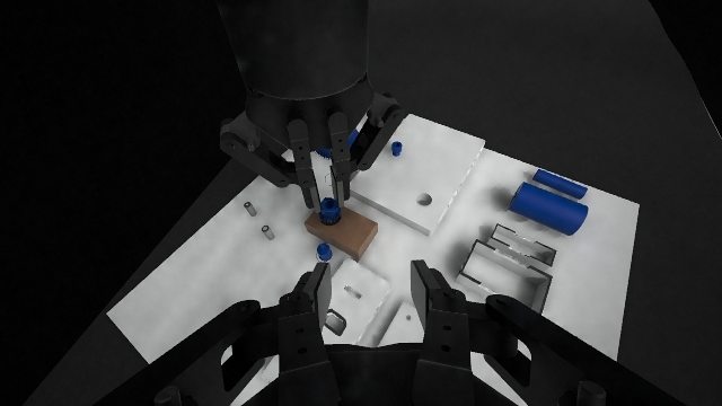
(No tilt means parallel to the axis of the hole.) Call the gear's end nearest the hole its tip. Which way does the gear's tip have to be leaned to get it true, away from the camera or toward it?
Toward

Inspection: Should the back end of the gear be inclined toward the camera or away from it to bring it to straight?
The back end should be inclined 11° away from the camera.

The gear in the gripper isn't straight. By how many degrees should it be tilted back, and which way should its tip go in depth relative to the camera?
11°, tip toward the camera
